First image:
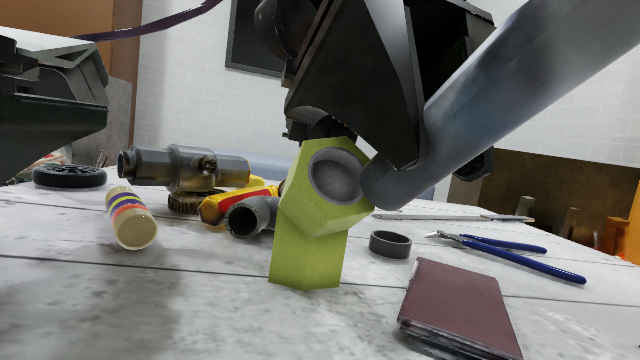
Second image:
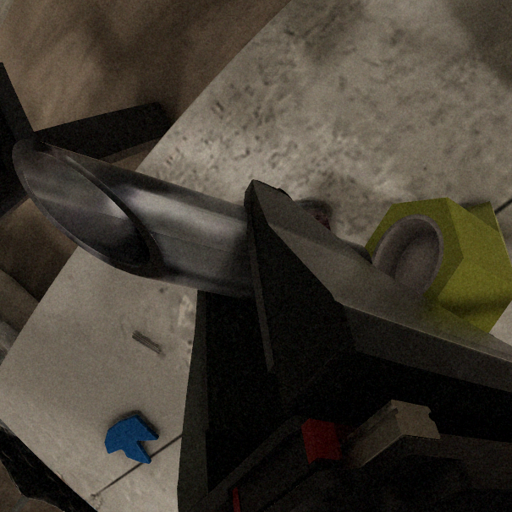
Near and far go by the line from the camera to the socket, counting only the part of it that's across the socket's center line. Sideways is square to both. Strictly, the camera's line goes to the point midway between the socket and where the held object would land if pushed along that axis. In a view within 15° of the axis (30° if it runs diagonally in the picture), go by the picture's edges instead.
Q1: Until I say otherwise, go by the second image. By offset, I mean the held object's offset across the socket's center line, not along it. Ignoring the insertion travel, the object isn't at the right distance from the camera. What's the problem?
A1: It's too far from the camera.
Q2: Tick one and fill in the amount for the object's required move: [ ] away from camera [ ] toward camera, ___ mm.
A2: Toward camera, 15 mm
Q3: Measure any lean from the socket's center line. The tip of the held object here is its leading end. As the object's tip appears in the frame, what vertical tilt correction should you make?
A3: Tip tilted down
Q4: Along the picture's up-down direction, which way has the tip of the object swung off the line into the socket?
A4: Upward
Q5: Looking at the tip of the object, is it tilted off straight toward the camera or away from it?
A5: Away
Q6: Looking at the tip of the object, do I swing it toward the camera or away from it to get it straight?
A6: Toward
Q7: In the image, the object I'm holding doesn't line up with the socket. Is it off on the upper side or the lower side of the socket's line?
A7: lower
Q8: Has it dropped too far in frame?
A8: Yes
